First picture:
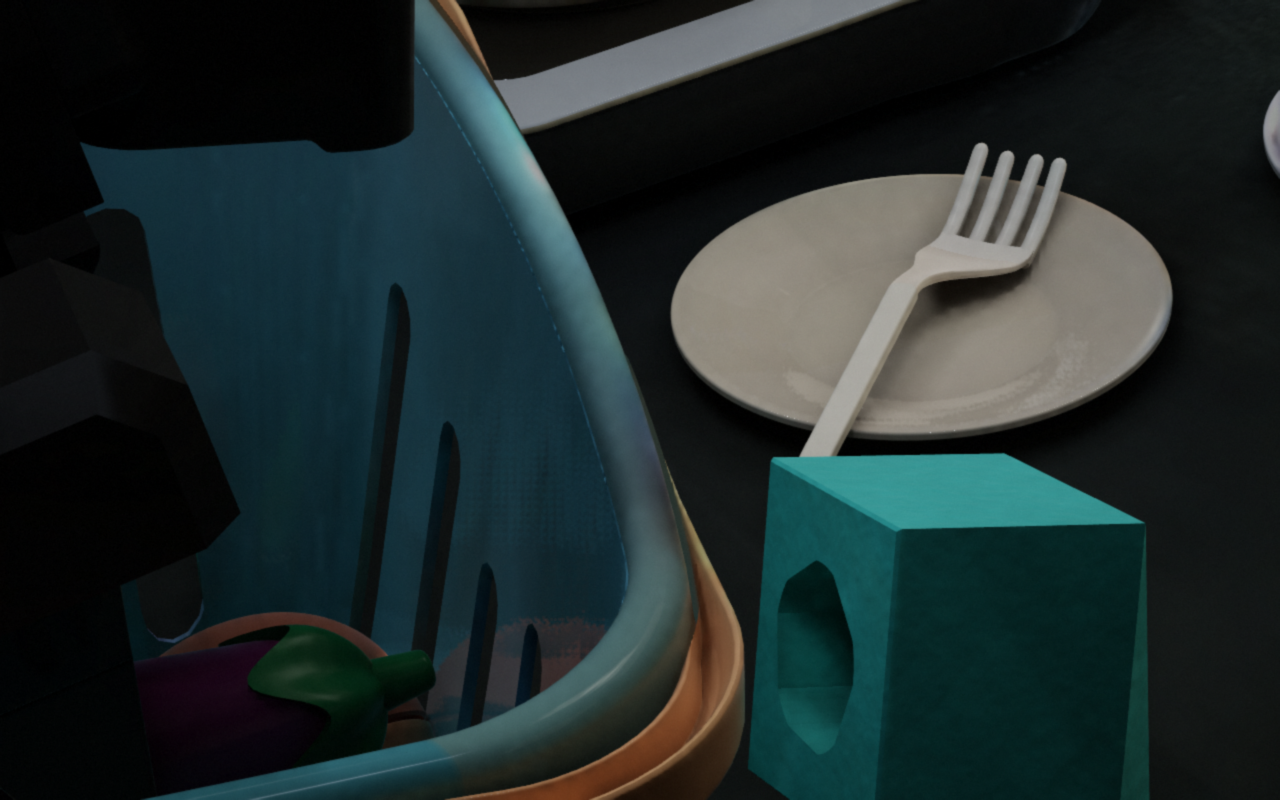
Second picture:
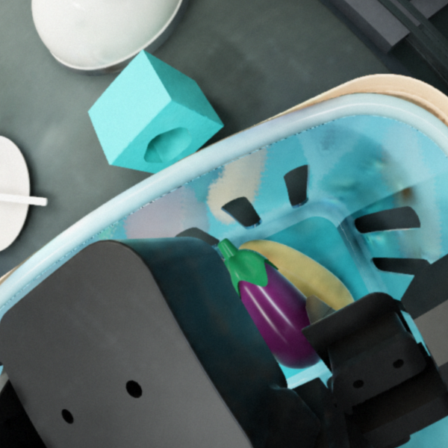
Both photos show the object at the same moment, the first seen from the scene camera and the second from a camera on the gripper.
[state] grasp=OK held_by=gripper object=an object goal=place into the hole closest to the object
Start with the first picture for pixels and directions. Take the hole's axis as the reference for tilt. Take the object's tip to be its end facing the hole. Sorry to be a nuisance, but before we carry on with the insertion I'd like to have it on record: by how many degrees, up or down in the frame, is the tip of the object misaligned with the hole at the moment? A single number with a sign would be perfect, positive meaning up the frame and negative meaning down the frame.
+17°
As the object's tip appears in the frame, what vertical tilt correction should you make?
Tip tilted down
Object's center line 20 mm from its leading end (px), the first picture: (305, 711)
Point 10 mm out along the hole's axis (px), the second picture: (175, 159)
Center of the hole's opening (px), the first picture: (813, 656)
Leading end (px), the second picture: (221, 240)
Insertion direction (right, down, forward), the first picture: [0.93, -0.01, 0.37]
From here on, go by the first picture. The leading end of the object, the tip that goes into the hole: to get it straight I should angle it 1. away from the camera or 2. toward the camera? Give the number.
1
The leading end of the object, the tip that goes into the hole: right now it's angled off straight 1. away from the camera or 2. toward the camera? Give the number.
2
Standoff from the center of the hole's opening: 6.2 cm
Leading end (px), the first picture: (431, 667)
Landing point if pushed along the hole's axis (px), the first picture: (813, 653)
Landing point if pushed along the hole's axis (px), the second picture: (167, 146)
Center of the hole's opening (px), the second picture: (168, 146)
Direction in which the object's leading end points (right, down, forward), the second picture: [-0.59, -0.80, -0.12]
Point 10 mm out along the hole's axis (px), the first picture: (753, 658)
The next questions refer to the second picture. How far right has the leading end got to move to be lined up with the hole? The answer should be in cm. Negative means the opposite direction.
0.0
